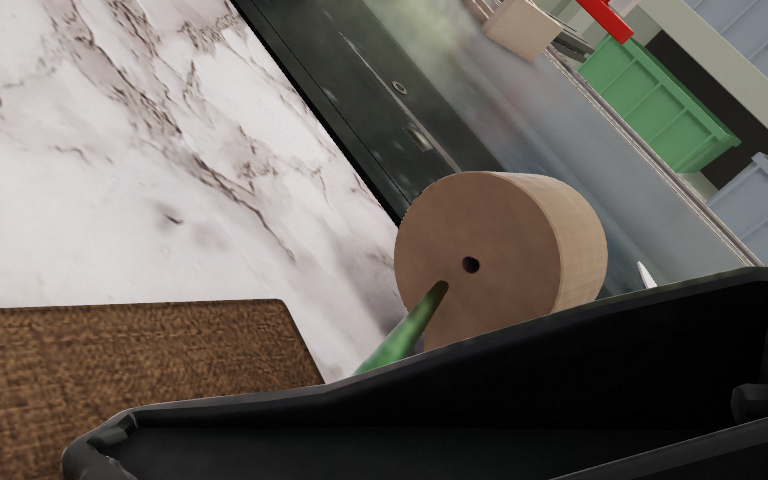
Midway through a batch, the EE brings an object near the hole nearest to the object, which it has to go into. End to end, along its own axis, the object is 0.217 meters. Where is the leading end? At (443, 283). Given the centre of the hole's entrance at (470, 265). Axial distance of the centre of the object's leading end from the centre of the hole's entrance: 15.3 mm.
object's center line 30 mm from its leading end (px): (407, 337)
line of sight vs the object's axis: 23°
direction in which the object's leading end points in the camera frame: [0.31, -0.27, 0.91]
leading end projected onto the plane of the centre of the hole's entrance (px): (474, 276)
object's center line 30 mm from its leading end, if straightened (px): (365, 302)

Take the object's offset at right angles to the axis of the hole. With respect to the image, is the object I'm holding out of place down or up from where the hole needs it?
down

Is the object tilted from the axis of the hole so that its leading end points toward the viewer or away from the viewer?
away

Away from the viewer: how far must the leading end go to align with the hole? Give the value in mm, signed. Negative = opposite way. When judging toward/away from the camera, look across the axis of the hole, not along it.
0

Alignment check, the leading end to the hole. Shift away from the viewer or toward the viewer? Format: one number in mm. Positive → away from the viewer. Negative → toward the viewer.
0

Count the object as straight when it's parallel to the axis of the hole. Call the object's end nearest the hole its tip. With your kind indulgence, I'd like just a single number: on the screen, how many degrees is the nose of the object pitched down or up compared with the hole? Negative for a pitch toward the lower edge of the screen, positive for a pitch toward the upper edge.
+15°

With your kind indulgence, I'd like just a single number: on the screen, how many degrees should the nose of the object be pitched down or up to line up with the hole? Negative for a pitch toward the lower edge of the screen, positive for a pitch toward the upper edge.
-15°
